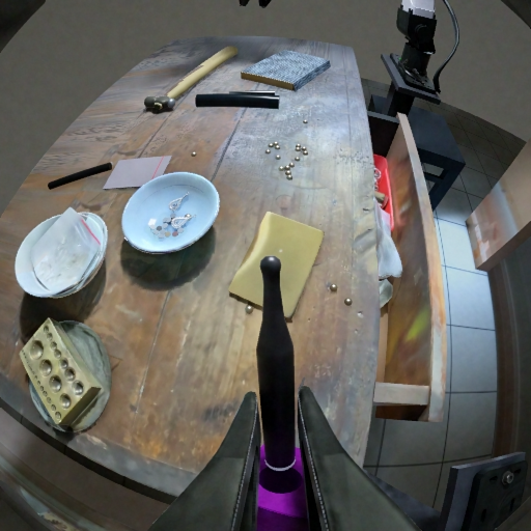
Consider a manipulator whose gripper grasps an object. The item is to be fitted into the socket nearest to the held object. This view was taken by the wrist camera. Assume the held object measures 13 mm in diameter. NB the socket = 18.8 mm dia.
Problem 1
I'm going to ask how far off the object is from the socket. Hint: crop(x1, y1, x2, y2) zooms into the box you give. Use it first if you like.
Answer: crop(170, 341, 360, 531)
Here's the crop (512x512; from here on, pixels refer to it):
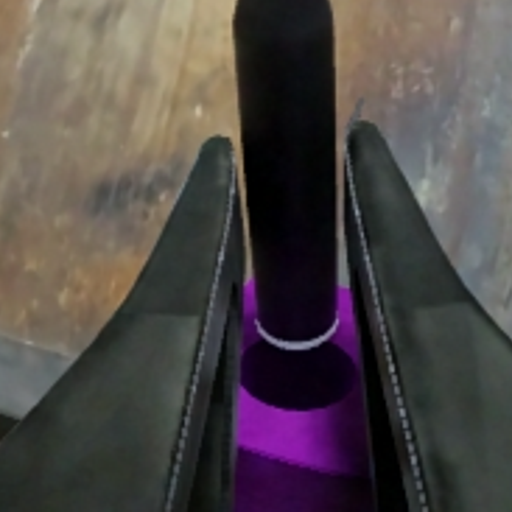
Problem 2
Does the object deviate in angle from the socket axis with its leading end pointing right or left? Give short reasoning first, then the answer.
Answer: Leading end at [297, 327]
50 mm back along its center line: [285, 74]
If it were straight, that would be at [325, 52]
The difference has a component of 36.1 px left
At about 7.56 px/mm, that's 36.1 / 7.56 = 4.8 mm
Its rear end leans asin(4.8 / 50) = 6° that way, so its leading end points right
=> Right
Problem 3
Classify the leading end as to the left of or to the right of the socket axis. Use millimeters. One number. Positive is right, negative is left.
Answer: -0.7
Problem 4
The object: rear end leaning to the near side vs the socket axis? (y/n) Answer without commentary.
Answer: Yes
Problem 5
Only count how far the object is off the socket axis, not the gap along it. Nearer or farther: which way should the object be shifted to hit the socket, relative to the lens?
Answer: Nearer
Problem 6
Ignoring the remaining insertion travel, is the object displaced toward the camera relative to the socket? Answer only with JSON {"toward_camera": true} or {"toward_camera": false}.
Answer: {"toward_camera": false}
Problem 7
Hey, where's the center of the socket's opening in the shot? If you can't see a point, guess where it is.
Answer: [296, 370]
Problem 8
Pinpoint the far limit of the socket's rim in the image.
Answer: [301, 334]
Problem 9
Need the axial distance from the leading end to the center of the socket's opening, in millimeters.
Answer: 4.7 mm
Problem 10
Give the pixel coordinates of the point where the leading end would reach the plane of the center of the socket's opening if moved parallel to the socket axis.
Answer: [295, 347]
